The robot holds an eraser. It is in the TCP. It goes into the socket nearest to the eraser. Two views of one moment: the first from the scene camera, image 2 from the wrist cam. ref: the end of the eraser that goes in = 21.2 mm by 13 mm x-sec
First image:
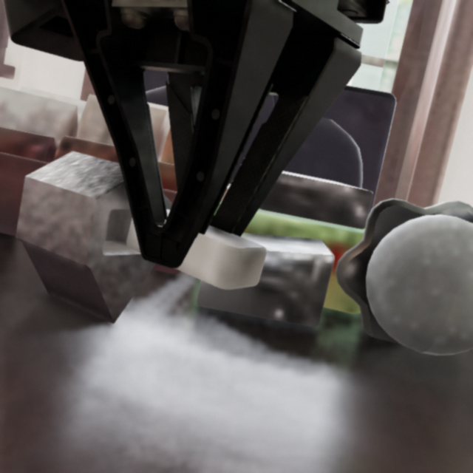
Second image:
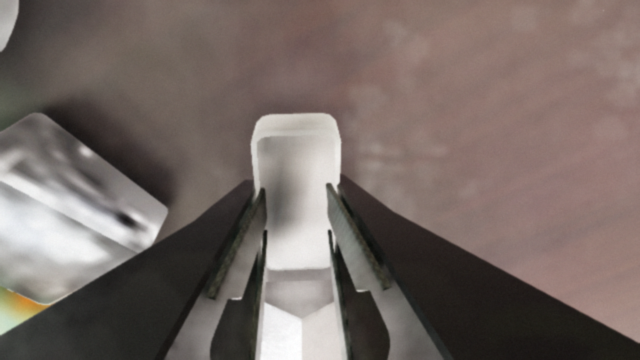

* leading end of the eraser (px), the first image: (146, 226)
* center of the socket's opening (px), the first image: (131, 232)
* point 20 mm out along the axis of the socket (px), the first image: (176, 247)
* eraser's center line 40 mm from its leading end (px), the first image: (243, 266)
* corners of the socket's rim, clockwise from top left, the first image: (109, 208), (159, 210), (150, 253), (101, 255)
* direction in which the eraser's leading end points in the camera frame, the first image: [-0.80, -0.31, 0.51]
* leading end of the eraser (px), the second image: (299, 256)
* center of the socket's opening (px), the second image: (300, 261)
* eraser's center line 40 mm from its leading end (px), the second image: (295, 129)
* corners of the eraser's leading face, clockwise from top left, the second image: (269, 243), (329, 241), (333, 270), (266, 273)
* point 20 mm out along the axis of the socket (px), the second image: (300, 211)
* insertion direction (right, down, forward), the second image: [-0.03, 0.85, 0.53]
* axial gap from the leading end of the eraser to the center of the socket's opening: 5.8 mm
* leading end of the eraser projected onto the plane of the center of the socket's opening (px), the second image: (299, 270)
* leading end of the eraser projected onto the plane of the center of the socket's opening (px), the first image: (133, 222)
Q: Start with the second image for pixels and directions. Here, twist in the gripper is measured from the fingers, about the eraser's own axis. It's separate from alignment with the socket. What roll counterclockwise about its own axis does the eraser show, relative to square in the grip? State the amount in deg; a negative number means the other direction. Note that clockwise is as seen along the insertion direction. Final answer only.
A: -1
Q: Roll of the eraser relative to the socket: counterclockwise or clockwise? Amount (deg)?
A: clockwise, 1°
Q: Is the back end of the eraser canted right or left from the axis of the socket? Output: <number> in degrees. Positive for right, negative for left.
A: -1
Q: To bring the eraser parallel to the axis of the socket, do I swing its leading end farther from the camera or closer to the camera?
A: farther
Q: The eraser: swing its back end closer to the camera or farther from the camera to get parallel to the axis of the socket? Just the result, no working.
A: closer
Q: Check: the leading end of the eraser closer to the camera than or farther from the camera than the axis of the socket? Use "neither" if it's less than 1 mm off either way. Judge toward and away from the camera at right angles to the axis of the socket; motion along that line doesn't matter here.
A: closer
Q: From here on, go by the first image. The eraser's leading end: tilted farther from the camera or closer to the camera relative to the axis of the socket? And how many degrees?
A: closer, 2°
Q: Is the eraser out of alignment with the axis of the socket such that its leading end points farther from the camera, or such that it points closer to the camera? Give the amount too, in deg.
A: closer, 2°
